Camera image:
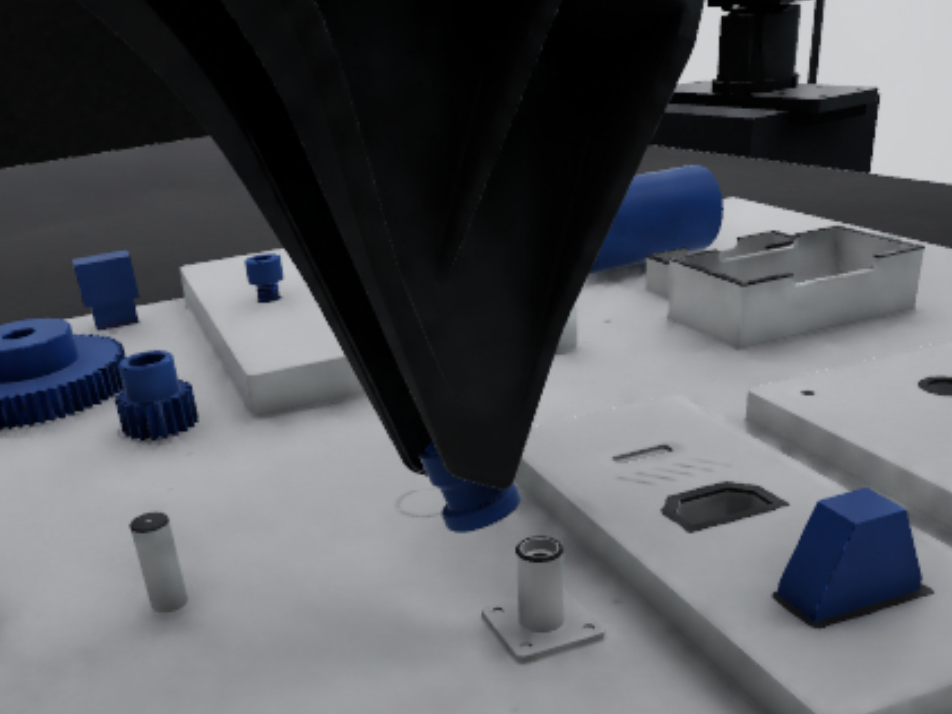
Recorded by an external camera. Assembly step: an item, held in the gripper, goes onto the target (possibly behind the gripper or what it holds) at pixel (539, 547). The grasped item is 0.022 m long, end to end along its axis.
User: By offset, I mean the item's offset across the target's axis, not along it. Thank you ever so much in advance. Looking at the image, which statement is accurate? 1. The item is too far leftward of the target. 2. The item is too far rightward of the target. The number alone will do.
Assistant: 1

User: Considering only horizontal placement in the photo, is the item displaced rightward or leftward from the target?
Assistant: It's displaced leftward.

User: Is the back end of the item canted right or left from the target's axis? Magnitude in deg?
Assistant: 18° left

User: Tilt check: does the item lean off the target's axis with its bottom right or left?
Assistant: right

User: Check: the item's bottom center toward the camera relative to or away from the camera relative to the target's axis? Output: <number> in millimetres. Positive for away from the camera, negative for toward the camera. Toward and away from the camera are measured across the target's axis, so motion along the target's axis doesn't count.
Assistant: 3.3

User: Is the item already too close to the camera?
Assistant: No

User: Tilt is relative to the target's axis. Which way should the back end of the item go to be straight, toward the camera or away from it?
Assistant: Toward the camera, by 8°.

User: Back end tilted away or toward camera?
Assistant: away
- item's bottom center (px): (484,514)
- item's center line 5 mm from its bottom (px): (474,489)
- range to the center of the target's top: 17.2 cm
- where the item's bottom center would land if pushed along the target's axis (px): (486,540)
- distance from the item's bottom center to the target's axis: 9.9 mm
